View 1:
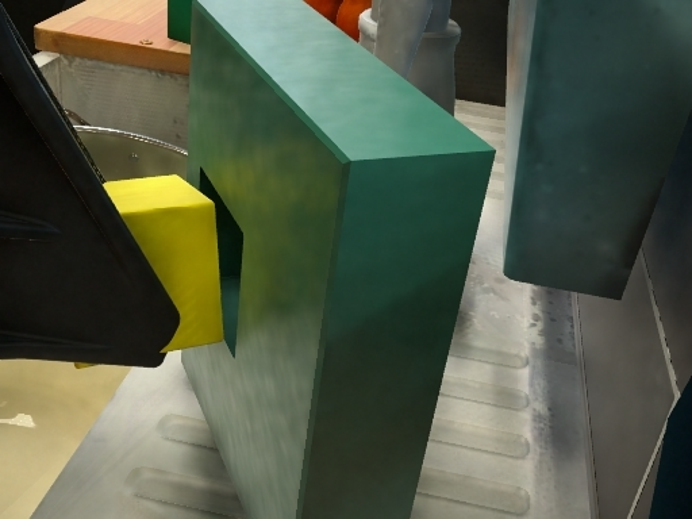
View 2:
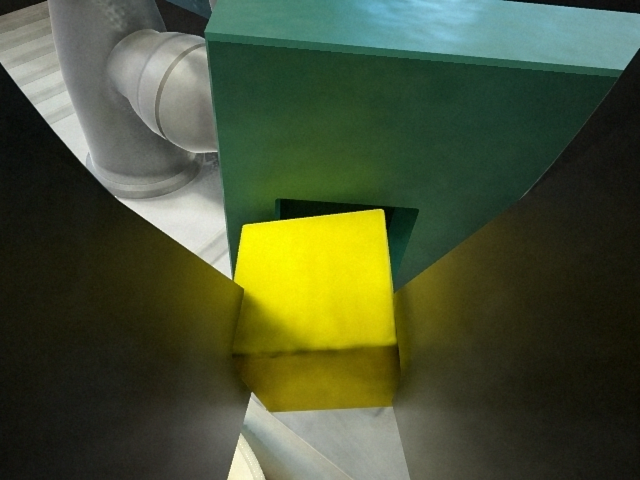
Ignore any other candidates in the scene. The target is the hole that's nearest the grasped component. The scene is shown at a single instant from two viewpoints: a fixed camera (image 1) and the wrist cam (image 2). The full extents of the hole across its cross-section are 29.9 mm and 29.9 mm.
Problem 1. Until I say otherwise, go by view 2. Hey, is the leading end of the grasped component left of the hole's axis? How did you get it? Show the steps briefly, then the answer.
Leading end at (324, 258), hole at (339, 249)
Gap along the axis ≈ 2.6 mm
Pushed straight in, it lands at (324, 249)
Its miss has a component of 15.7 px left
Scale that way ≈ 4.35 px/mm
Offset = 15.7 / 4.35 = 3.6 mm
Answer: yes

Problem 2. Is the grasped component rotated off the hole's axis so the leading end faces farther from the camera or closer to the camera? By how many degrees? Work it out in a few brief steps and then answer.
Leading end at (324, 258)
20 mm back along its center line: (323, 338)
If it were straight, that would be at (322, 337)
The difference has a component of 1.6 px farther from the camera
At about 2.47 px/mm, that's 1.6 / 2.47 = 0.6 mm
Its back end leans asin(0.6 / 20) = 2° that way, so its leading end points closer to the camera
Answer: 2 degrees closer

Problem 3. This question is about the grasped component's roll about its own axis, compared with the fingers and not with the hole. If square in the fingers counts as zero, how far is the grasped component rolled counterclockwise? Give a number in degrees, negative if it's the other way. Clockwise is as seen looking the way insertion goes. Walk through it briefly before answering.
Across its leading end, its midline runs from (261, 264) to (388, 251)
Square in the fingers, that would run from (259, 257) to (388, 258)
So it's rolled about 10° counterclockwise
Answer: 10

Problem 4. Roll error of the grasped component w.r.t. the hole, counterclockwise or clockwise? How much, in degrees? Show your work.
Across its leading end, its midline runs from (261, 264) to (388, 251)
Matched to the hole, that would run from (259, 254) to (387, 262)
So it's rolled about 15° counterclockwise
Answer: 15 degrees counterclockwise
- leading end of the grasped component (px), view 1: (200, 254)
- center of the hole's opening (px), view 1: (217, 260)
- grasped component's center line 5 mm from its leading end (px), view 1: (176, 257)
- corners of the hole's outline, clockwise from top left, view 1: (200, 165), (243, 234), (234, 360), (195, 282)
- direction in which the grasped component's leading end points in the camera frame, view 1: [0.91, -0.14, 0.40]
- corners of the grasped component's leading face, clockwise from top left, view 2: (241, 223), (383, 207), (393, 287), (278, 297)
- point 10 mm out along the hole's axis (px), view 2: (340, 285)
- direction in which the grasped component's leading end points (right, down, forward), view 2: [0.01, -0.78, 0.63]
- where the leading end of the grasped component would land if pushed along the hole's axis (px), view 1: (212, 252)
